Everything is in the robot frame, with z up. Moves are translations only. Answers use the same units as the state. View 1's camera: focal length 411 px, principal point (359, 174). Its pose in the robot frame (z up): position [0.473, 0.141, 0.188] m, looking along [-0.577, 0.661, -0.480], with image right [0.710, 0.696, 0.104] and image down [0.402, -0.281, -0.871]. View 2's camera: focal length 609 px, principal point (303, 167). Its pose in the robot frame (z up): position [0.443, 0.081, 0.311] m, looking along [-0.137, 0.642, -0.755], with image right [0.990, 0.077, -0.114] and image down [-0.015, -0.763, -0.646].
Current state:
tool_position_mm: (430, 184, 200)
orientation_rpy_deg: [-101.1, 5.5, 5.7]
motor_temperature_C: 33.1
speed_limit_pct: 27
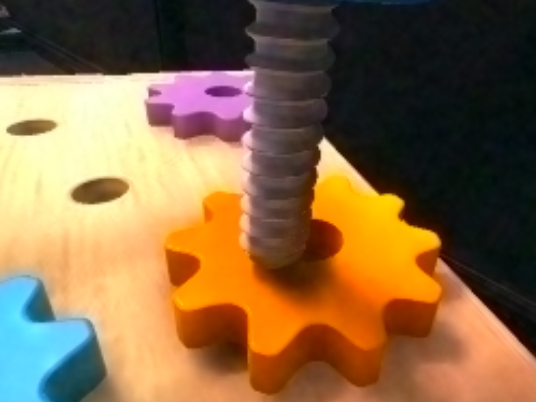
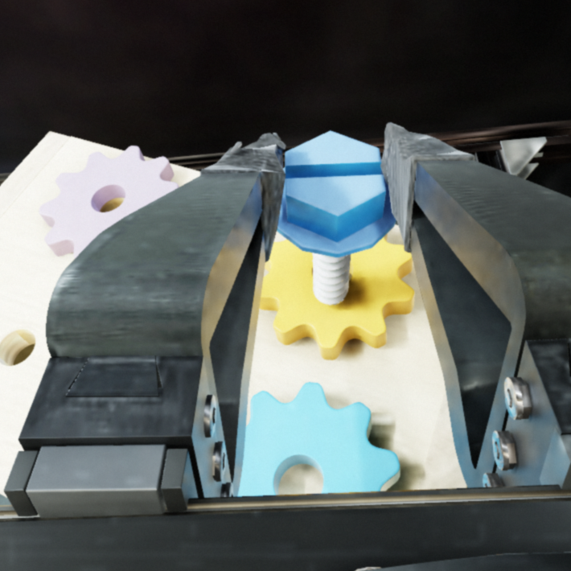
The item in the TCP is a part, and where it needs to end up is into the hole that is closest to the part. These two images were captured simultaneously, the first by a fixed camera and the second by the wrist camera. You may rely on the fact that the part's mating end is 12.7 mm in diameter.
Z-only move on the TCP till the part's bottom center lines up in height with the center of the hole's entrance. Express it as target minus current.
(0, 0, -2)
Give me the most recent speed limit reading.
27%
